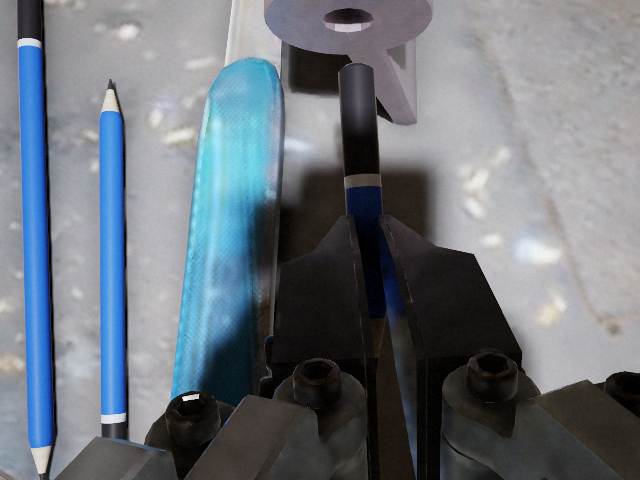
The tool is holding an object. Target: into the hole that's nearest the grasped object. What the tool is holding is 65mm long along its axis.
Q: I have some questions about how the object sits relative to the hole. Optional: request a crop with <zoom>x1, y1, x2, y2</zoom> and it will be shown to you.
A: <zoom>230, 0, 500, 270</zoom>
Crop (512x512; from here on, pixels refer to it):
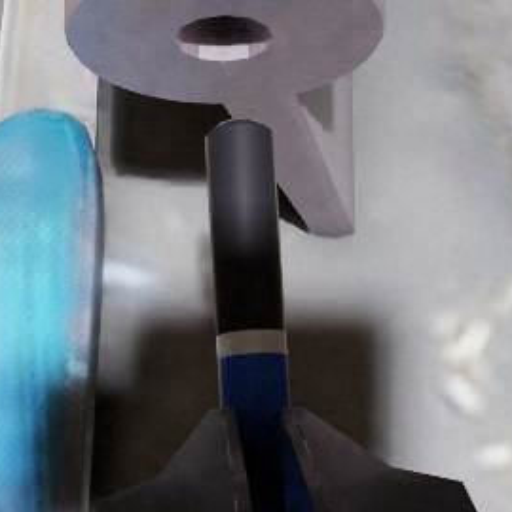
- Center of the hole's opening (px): (224, 39)
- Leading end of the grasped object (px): (238, 122)
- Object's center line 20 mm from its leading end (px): (249, 303)
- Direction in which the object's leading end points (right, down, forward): [-0.06, -1.00, 0.05]
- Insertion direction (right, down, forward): [0.00, -0.99, 0.12]
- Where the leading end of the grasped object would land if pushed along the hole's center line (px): (237, 32)

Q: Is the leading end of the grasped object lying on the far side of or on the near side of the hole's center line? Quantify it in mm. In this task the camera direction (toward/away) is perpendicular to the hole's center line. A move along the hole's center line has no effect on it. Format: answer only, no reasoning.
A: 1.6 mm to the near side

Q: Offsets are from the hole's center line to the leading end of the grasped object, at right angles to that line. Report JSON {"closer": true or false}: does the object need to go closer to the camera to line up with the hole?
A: {"closer": false}

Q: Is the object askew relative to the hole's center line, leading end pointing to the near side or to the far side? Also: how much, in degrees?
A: 4 degrees to the near side

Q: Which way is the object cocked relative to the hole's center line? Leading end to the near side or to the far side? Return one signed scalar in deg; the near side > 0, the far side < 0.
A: 4

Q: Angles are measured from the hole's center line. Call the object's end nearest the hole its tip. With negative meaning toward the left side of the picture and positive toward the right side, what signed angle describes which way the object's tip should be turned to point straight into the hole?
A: +3°

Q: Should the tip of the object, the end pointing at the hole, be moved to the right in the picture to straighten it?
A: Yes

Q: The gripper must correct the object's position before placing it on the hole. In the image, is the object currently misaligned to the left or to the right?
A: To the right

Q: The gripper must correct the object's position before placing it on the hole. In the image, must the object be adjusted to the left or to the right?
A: To the left
